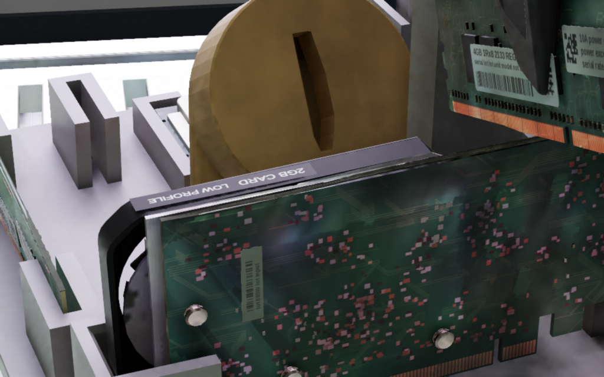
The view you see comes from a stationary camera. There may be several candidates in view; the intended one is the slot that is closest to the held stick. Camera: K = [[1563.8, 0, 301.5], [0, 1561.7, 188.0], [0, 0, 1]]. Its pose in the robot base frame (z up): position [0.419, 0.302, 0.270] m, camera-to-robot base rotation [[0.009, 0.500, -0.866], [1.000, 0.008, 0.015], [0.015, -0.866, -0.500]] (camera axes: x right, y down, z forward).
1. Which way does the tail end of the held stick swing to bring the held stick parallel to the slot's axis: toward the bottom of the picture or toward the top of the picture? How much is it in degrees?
9° up
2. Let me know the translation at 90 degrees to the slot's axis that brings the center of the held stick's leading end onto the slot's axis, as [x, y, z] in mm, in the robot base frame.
[-1.6, 2.7, 0.7]
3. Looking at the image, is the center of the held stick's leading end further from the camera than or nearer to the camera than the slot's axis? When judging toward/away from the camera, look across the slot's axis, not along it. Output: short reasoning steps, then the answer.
Leading end at [443, 47], slot at [316, 90]
Gap along the axis ≈ 96.4 mm
Pushed straight in, it lands at [307, 95]
Its miss has a component of 10.1 px nearer to the camera
Scale that way ≈ 3.16 px/mm
Offset = 10.1 / 3.16 = 3.2 mm
=> nearer
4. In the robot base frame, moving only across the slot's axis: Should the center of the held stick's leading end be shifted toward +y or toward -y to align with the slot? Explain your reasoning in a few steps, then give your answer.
Move toward the bottom of the picture ≈ -0.3 mm, along [0.43, 0.34, -0.84]
Move further from the camera ≈ 3.2 mm, along [-0.45, 0.88, 0.14]
y: -0.3 × 0.34 + 3.2 × 0.88 = 2.7 mm
=> +y
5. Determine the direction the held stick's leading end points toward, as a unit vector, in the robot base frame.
[-0.90, -0.22, -0.37]
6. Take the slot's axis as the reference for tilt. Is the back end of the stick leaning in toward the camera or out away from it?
toward
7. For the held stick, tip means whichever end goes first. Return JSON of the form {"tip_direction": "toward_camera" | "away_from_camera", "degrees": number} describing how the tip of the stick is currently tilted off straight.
{"tip_direction": "away_from_camera", "degrees": 9}
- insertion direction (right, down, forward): [-0.33, 0.06, 0.94]
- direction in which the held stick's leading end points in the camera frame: [-0.23, -0.13, 0.96]
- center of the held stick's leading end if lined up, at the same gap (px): [454, 41]
